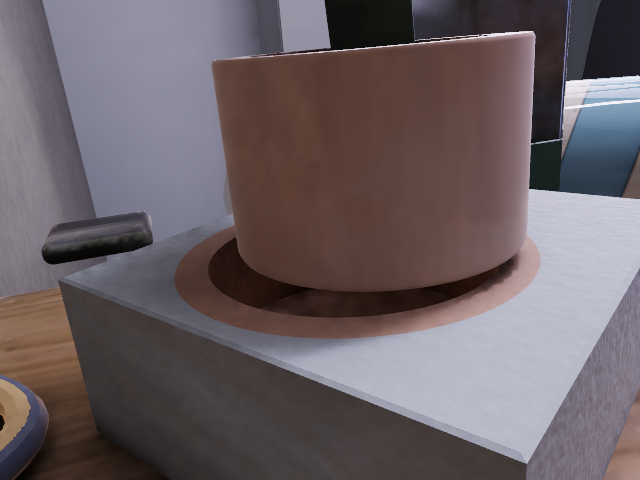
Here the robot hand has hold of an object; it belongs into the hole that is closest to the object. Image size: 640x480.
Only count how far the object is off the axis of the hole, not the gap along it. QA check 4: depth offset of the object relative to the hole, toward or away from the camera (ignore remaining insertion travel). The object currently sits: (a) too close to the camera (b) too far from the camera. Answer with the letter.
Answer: b

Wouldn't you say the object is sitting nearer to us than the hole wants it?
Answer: No

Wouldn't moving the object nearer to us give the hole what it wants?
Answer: Yes

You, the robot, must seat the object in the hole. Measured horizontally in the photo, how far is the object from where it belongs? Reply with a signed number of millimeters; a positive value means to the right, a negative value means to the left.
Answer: +7 mm

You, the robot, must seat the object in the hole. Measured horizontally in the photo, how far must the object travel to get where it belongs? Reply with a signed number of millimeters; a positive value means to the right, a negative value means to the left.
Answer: -7 mm

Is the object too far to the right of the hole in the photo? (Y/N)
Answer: Y
